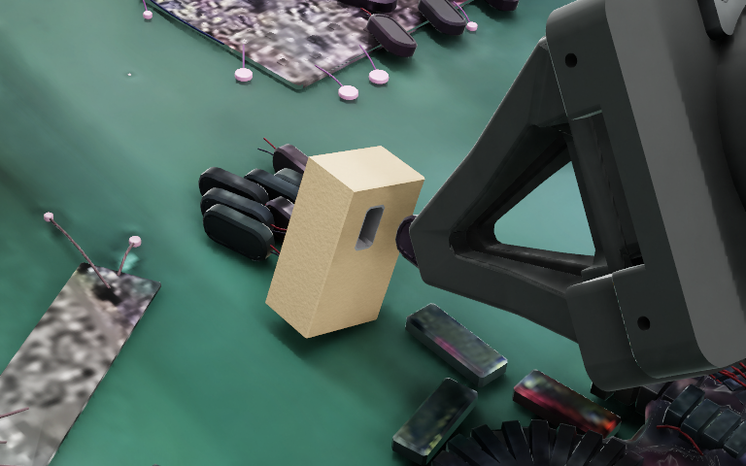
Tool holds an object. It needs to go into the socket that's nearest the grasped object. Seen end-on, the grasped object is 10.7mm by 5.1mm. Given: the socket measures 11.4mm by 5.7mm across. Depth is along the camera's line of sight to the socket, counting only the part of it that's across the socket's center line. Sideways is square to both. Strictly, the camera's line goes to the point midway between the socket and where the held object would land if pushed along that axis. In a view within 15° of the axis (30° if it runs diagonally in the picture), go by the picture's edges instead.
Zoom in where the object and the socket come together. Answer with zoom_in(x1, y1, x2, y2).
zoom_in(310, 130, 450, 270)
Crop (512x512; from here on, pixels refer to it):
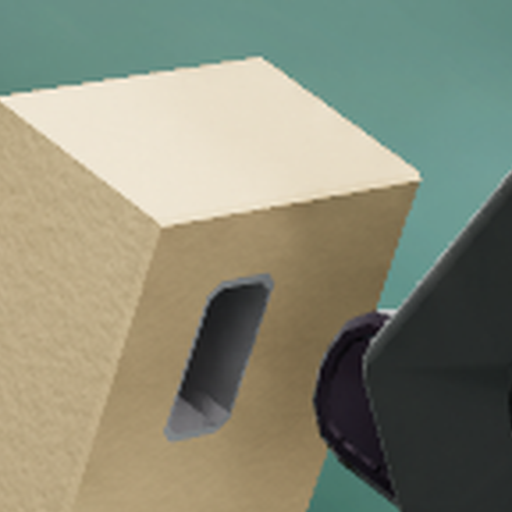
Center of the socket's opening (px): x=219, y=357
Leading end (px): x=340, y=355
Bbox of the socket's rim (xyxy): [165, 279, 273, 436]
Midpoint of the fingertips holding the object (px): x=434, y=445
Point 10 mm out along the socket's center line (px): x=319, y=436
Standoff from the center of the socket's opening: 8.6 mm
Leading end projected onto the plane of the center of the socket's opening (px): x=253, y=288
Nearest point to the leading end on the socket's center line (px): x=304, y=425
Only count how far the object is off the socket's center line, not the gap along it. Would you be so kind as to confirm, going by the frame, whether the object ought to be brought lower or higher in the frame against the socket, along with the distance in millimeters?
Lower, 5.0 mm
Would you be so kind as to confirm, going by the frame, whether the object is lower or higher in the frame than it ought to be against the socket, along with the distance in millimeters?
Higher, 5.0 mm
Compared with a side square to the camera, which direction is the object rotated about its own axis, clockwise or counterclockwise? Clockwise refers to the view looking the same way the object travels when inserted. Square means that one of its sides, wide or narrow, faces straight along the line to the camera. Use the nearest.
Counterclockwise
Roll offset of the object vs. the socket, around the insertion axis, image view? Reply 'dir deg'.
cw 8
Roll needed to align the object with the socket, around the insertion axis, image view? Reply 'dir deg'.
ccw 8
